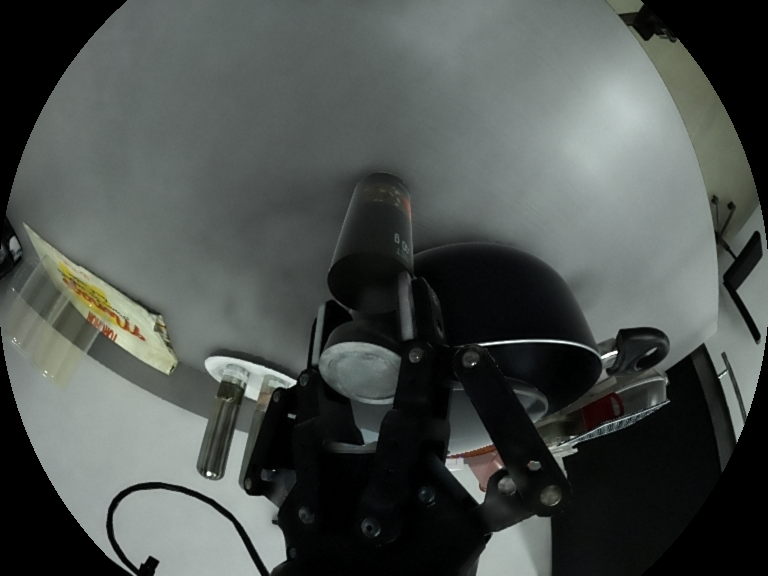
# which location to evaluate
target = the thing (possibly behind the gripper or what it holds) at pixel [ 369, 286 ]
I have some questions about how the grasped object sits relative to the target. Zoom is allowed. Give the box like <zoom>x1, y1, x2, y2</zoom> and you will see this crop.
<zoom>250, 220, 480, 450</zoom>
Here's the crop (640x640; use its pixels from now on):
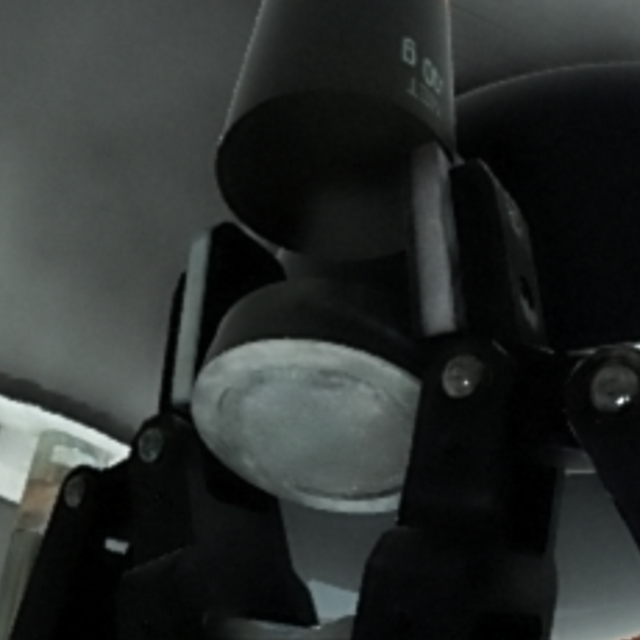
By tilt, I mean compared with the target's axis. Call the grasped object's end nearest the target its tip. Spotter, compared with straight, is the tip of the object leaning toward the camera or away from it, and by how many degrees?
Away from the camera, 11°
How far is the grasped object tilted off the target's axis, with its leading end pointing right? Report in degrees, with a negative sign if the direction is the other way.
8
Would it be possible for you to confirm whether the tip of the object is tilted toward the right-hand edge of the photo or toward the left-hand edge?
It is tilted toward the right-hand edge.
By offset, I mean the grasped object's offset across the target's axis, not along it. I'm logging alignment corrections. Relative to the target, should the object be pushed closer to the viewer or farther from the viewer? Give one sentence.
It should be pushed closer to the viewer.
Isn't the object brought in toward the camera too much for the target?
No
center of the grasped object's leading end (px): (339, 376)
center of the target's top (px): (333, 184)
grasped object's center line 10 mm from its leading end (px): (325, 425)
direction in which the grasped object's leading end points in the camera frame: [0.17, -0.56, 0.81]
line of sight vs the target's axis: 47°
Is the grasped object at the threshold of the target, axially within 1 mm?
no
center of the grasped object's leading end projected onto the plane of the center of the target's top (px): (352, 240)
